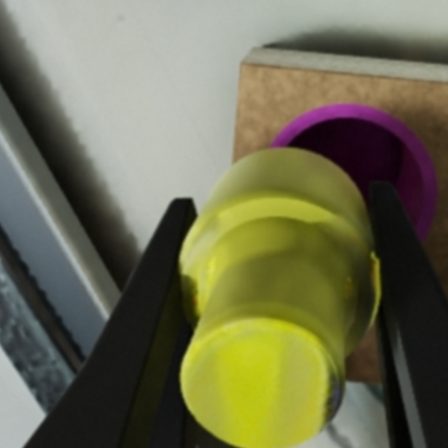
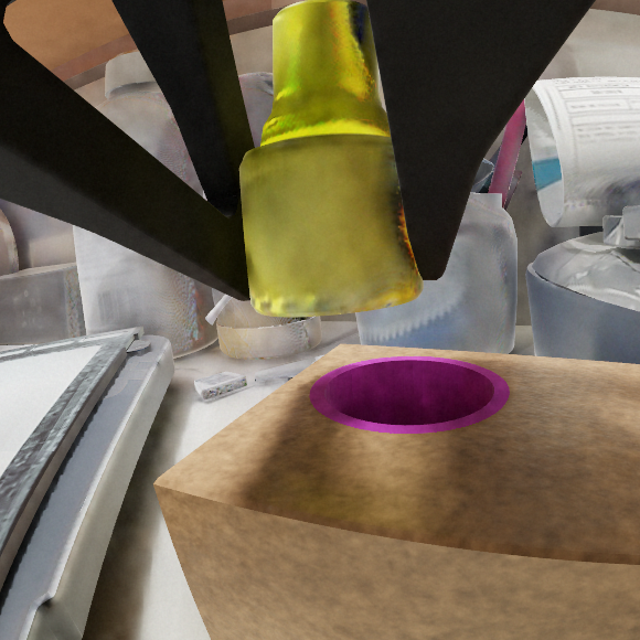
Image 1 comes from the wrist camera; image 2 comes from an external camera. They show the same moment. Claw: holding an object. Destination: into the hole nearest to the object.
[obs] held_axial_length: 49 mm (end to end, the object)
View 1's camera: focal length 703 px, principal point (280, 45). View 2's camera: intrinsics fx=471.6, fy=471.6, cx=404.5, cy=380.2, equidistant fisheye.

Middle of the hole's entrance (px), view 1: (347, 193)
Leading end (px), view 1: (286, 229)
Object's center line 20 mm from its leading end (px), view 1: (279, 276)
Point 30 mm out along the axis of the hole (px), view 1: (358, 253)
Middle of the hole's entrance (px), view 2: (408, 387)
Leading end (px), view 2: (337, 299)
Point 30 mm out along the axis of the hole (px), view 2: (404, 207)
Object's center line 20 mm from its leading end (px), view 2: (328, 177)
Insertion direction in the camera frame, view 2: [0.02, 0.94, 0.35]
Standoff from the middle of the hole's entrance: 15 mm
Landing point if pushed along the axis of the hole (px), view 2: (342, 387)
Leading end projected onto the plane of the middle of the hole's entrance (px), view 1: (288, 201)

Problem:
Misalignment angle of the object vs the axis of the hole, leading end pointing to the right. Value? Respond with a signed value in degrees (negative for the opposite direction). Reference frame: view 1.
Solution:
1.4

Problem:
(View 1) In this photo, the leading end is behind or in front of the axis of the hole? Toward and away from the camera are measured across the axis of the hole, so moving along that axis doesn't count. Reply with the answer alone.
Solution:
Behind

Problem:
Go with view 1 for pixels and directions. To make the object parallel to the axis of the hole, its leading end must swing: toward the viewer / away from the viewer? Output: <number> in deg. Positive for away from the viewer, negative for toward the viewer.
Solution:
-0.6

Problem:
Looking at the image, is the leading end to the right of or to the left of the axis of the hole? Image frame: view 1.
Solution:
Left

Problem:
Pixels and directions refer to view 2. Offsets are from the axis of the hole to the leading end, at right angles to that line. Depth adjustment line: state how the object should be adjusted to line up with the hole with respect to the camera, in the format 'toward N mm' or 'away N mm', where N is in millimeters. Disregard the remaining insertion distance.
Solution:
toward 1 mm

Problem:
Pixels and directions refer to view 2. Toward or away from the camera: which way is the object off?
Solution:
Away from the camera
